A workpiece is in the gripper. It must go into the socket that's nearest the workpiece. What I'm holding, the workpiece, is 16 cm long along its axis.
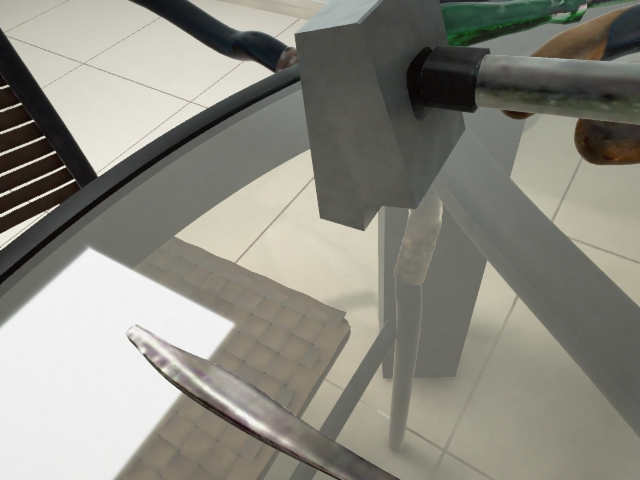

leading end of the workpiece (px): (428, 76)
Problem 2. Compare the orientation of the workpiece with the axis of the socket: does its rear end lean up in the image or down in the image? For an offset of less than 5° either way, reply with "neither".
down
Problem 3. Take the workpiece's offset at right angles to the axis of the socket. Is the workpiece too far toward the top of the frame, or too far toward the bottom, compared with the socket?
Too far toward the top
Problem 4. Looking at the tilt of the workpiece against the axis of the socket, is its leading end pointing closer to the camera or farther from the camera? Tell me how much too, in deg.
6° closer
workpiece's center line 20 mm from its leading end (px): (505, 83)
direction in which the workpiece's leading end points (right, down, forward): [-0.85, -0.24, 0.47]
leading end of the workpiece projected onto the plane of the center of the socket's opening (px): (422, 77)
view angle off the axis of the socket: 63°
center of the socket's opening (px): (424, 84)
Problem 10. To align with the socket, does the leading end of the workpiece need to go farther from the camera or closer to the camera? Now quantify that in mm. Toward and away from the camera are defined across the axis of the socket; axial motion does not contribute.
0.9 mm farther
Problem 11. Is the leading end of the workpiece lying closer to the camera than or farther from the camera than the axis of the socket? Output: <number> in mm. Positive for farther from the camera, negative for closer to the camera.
-0.9
